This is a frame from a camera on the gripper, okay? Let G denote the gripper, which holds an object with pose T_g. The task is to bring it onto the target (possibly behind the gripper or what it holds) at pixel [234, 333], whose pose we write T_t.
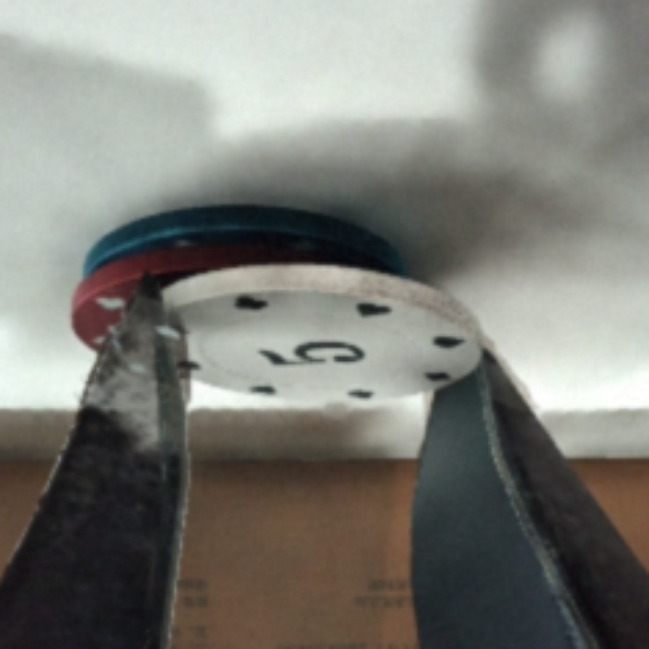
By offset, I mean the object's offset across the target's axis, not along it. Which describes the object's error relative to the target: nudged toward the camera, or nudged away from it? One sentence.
It's nudged toward the camera.

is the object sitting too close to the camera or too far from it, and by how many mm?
too close to the camera, 7 mm

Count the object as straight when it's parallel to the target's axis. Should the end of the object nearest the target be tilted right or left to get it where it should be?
left

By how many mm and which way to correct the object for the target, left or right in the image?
9 mm left

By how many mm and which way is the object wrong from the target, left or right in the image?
9 mm right

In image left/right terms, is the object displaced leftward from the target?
No
